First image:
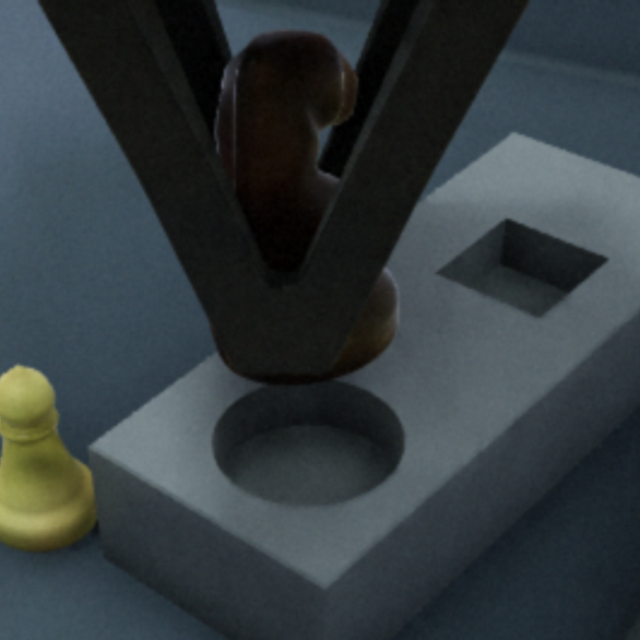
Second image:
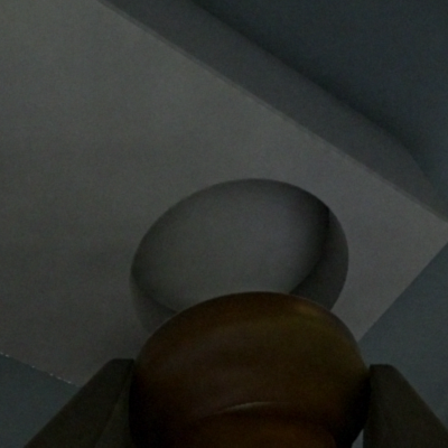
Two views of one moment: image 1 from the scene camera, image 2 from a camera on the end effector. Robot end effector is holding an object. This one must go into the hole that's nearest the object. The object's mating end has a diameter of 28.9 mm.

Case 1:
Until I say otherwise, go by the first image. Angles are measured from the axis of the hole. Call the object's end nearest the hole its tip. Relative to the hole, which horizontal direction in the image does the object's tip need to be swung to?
Left

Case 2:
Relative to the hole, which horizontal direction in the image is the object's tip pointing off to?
Right

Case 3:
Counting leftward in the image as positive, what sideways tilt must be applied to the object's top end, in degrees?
-7°

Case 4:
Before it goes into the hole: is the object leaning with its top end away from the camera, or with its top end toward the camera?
away

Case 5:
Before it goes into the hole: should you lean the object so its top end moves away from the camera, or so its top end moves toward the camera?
toward

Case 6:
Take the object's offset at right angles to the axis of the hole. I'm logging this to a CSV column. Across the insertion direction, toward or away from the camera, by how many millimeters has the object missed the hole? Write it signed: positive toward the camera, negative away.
-2.9

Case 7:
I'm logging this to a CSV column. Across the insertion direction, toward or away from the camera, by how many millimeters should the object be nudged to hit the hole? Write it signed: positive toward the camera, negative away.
2.9
